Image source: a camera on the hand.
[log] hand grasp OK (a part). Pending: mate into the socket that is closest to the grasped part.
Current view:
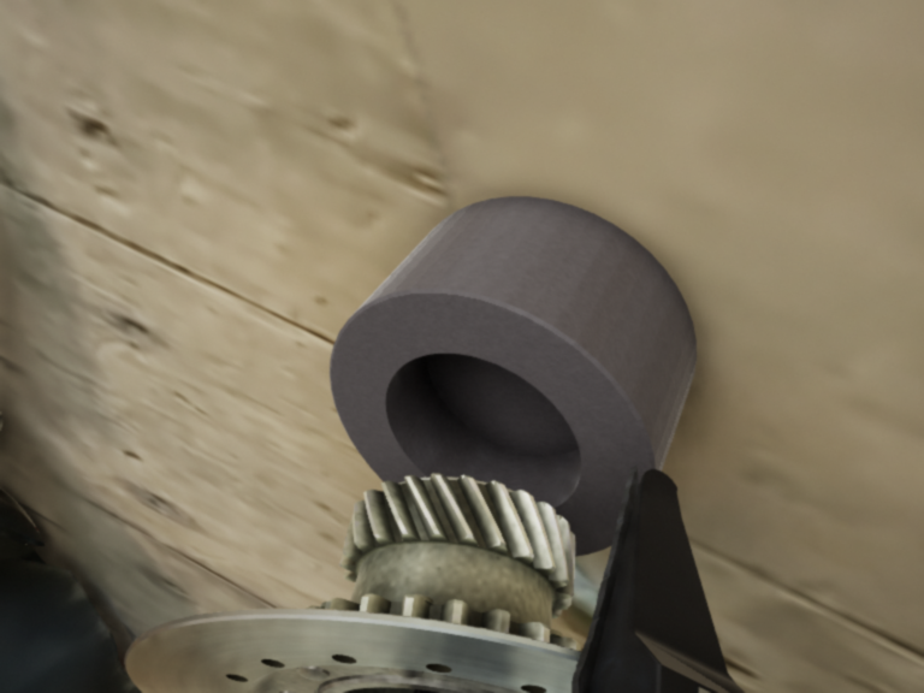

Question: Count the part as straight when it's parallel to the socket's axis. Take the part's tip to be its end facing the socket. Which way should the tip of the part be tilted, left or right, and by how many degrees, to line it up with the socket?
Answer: Right, 19 degrees

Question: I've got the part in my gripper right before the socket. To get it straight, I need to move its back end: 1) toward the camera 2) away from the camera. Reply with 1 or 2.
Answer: 1

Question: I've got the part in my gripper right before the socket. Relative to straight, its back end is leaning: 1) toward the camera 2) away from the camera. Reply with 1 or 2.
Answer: 2

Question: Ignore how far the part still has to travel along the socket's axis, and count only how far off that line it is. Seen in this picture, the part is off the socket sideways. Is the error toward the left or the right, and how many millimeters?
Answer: Toward the right, 6.6 mm

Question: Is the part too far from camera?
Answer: Yes

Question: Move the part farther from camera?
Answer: No
